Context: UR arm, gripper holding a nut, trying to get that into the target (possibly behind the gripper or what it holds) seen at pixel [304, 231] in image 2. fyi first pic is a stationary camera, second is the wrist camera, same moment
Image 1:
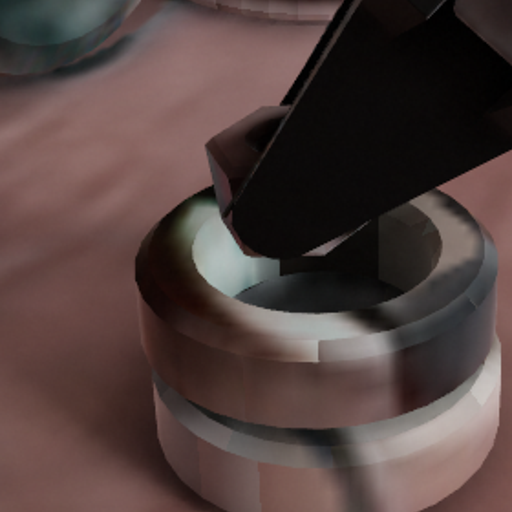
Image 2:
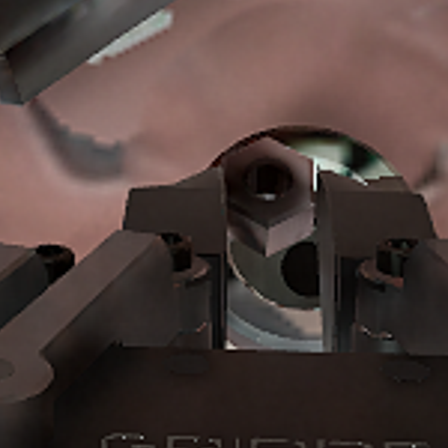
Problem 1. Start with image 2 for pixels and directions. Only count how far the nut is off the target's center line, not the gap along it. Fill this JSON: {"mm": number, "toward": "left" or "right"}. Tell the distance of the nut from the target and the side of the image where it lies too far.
{"mm": 6.3, "toward": "left"}
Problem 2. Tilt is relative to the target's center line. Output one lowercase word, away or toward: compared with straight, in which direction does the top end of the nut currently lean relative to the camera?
away
